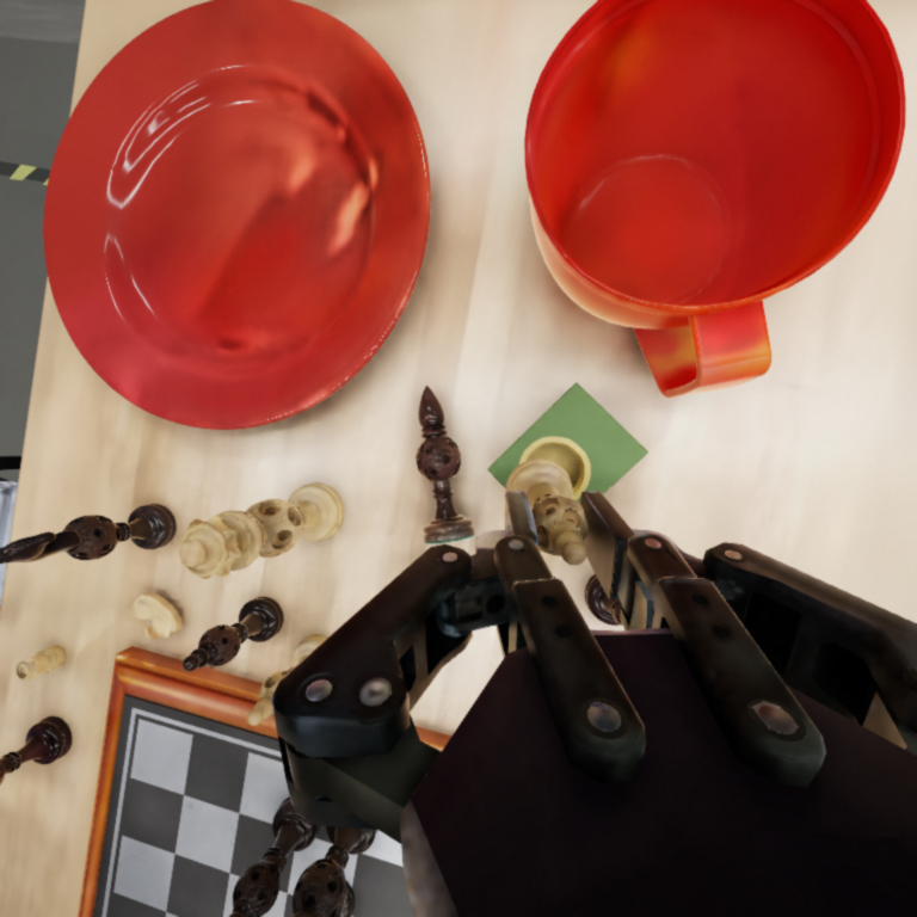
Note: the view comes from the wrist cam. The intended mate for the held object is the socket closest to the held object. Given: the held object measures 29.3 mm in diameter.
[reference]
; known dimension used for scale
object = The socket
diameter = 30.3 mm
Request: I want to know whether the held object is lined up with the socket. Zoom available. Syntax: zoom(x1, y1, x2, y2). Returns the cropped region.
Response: zoom(420, 380, 620, 580)
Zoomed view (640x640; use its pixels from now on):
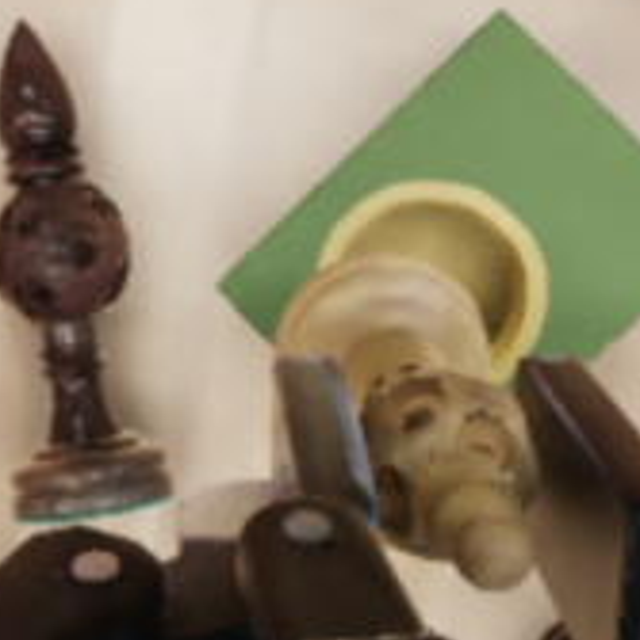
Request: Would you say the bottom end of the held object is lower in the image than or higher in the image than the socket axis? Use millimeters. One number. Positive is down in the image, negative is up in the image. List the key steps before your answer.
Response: Leading end at [377, 349], socket at [429, 292]
Gap along the axis ≈ 28.6 mm
Pushed straight in, it lands at [371, 334]
Its miss has a component of 42.2 px down in the image
Scale that way ≈ 6.22 px/mm
Offset = 42.2 / 6.22 = 6.8 mm
=> 6.8
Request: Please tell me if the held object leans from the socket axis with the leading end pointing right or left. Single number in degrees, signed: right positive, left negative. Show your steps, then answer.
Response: Leading end at [377, 349]
50 mm back along its center line: [458, 500]
If it were straight, that would be at [391, 391]
The difference has a component of 69.4 px right
At about 9.77 px/mm, that's 69.4 / 9.77 = 7.1 mm
Its rear end leans asin(7.1 / 50) = 8° that way, so its leading end points left
=> -8
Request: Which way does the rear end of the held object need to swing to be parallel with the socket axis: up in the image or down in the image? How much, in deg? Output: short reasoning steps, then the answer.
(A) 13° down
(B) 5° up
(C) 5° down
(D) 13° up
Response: Leading end at [377, 349]
50 mm back along its center line: [458, 500]
If it were straight, that would be at [391, 391]
The difference has a component of 110.4 px down in the image
At about 9.48 px/mm, that's 110.4 / 9.48 = 11.6 mm
Its rear end leans asin(11.6 / 50) = 13° that way, so its leading end points up in the image
=> D
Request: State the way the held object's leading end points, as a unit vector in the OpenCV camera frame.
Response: [0.01, -0.25, 0.97]
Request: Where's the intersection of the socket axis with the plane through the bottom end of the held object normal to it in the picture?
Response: [443, 302]
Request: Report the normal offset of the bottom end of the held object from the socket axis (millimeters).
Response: 11.3 mm
